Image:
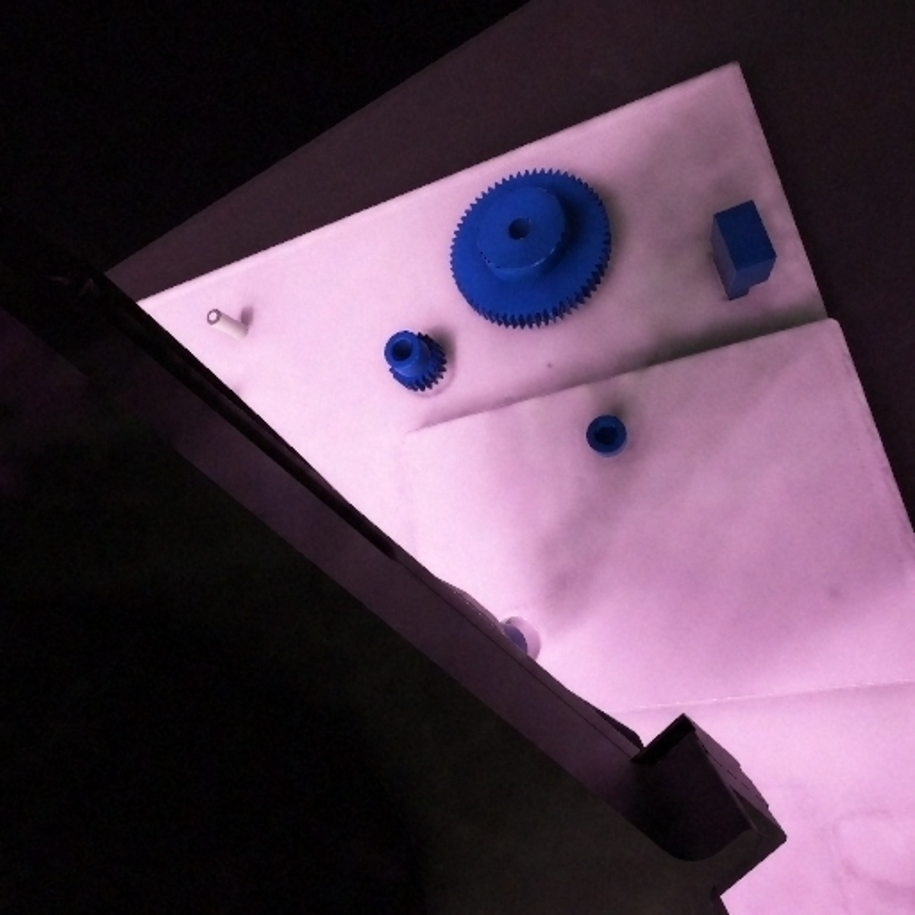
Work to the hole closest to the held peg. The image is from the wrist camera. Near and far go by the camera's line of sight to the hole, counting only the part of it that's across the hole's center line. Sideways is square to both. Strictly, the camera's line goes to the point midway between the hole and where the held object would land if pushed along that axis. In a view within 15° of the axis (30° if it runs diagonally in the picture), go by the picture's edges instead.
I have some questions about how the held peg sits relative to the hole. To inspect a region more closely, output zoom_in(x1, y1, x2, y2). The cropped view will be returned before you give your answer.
zoom_in(440, 570, 620, 750)
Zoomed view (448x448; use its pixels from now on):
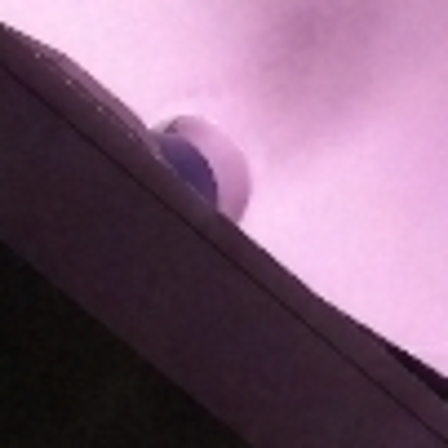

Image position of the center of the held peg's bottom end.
x=158, y=200

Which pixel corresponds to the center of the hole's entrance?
x=188, y=179

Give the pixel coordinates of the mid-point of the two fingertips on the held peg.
x=32, y=150

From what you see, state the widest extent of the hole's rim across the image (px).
132

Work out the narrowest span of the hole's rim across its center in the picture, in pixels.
120

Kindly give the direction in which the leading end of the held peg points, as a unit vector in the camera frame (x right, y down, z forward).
[0.47, 0.29, 0.83]

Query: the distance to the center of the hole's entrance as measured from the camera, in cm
20.2 cm

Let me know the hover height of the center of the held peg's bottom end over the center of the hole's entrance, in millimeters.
27.4

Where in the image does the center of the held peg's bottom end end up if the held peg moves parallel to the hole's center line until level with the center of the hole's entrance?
x=210, y=171

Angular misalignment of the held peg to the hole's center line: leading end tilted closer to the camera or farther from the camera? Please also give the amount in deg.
Unclear from this view: somewhere between 26.0° closer and 8.0° farther. I'd look again from closer, or from another side.

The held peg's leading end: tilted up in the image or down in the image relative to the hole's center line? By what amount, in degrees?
Unclear from this view: probably between 17.0° up and 17.0° down. A closer look or another angle would help.

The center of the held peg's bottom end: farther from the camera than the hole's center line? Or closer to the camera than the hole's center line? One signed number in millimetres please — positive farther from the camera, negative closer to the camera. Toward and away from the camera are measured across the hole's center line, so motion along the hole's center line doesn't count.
-3.2

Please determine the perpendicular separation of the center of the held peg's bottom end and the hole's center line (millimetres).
3.3
